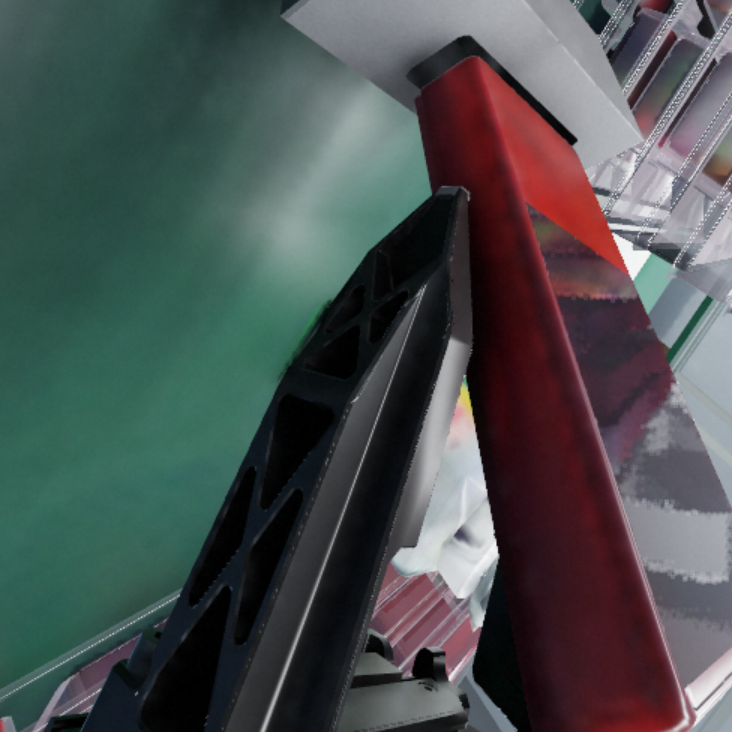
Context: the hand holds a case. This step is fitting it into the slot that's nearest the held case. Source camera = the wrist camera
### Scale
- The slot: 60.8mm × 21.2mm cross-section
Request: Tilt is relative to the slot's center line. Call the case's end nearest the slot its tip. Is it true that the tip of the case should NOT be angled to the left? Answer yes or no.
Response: yes

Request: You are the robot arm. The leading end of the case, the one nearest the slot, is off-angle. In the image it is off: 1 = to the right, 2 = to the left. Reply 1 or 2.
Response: 2

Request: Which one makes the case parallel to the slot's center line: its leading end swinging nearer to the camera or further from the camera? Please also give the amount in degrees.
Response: 0°

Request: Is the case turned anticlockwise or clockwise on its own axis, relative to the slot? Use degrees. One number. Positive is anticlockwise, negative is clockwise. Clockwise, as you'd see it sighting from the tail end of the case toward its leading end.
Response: -1
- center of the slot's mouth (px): (500, 111)
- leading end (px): (502, 121)
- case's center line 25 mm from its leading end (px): (526, 192)
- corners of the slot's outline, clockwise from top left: (401, 75), (466, 31), (580, 141), (525, 171)
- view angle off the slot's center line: 49°
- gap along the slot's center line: 3.5 mm
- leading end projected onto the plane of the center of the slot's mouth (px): (500, 112)
